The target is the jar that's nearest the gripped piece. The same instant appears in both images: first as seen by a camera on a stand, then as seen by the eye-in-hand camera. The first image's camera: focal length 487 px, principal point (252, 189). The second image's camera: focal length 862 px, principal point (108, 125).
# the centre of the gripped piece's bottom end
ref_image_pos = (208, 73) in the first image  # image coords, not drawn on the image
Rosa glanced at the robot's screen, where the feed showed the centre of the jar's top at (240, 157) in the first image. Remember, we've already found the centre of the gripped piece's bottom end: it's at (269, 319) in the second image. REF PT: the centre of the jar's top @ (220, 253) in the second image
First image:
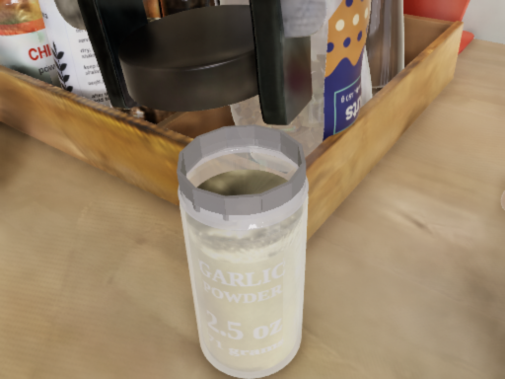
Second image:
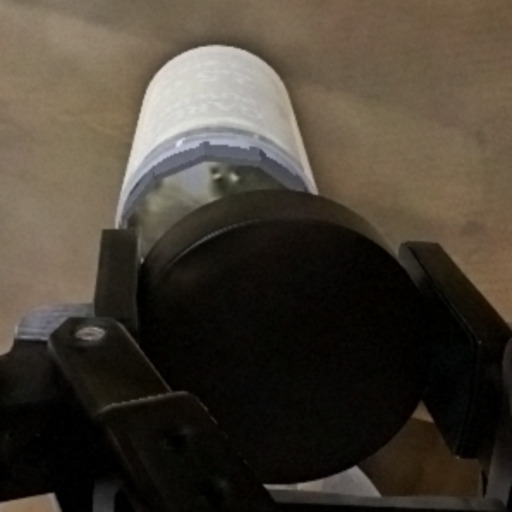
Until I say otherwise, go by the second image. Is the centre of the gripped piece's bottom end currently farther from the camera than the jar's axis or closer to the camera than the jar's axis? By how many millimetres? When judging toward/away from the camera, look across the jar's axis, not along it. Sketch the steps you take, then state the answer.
The second image: leading end at (269, 319), jar at (220, 253)
The first image: leading end at (208, 73), jar at (240, 157)
Let g be the gap along the axis, d the offset away from the second image's camera, and s the offset to the right in the second image
s ≈ 7.9 mm
In the second image it looks 12.4 mm out along the axis: 0.43 g + 0.9 d - 0.04 s = 12.4
In the first image it looks 27.5 mm out along the axis: 0.83 g + 0.53 d + 0.17 s = 27.5
Solving: g = 32.4 mm, d = -1.3 mm
=> 1.3 mm closer
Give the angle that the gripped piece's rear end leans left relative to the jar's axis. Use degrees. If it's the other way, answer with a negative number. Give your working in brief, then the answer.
Leading end at (269, 319)
10 mm back along its center line: (278, 348)
If it were straight, that would be at (274, 348)
The difference has a component of 4.5 px right
At about 5.85 px/mm, that's 4.5 / 5.85 = 0.8 mm
Its rear end leans asin(0.8 / 10) = 5° that way, so its leading end points left
=> -5
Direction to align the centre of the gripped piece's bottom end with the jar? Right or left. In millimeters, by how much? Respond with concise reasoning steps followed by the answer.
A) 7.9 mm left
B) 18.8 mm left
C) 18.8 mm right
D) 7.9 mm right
Leading end at (269, 319), jar at (220, 253)
Gap along the axis ≈ 32.2 mm
Pushed straight on, it lands at (256, 245)
Its miss has a component of 36.3 px right
Scale that way ≈ 4.57 px/mm
Offset = 36.3 / 4.57 = 7.9 mm
=> A
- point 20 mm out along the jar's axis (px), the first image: (236, 107)
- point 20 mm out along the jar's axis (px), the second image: (224, 297)
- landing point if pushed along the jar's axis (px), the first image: (218, 157)
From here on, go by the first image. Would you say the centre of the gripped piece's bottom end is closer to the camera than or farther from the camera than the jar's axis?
farther
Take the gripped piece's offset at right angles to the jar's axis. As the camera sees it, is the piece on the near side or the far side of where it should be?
the far side
